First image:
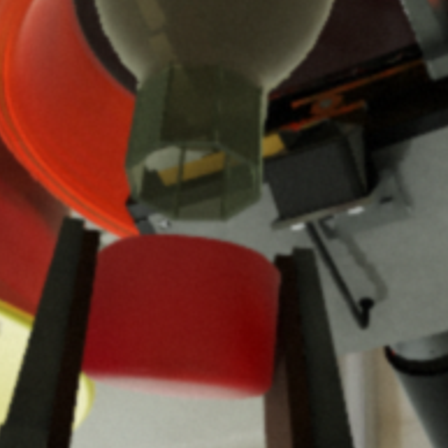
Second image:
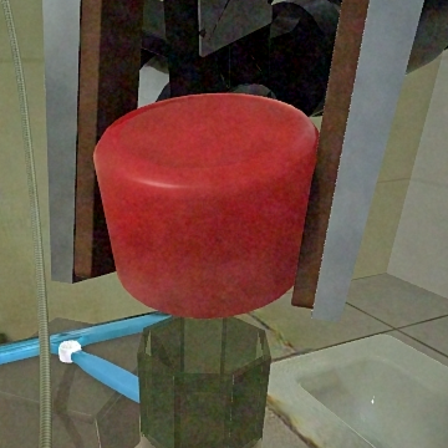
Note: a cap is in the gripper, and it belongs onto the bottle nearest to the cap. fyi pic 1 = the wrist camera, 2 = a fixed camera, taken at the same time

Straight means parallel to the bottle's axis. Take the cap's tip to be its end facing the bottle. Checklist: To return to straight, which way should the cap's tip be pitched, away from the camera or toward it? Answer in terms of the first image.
The tip should be pitched 18° away from the camera.

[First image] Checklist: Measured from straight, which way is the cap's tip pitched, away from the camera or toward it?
The tip is pitched 18° toward the camera.

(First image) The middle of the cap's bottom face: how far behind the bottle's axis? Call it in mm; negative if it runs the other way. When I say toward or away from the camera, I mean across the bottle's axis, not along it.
1

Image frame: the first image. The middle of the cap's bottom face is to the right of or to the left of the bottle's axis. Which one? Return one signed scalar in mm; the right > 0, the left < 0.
0

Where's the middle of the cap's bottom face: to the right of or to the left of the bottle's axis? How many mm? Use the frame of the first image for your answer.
0 mm
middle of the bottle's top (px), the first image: [193, 184]
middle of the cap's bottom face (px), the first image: [188, 258]
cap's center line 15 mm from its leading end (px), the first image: [179, 343]
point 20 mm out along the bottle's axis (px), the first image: [184, 277]
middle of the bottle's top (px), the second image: [203, 340]
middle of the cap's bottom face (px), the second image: [208, 263]
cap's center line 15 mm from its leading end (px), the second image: [206, 182]
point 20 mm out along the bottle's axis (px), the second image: [207, 237]
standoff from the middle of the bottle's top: 16 mm
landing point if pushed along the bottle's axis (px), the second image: [204, 342]
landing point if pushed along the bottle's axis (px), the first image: [194, 186]
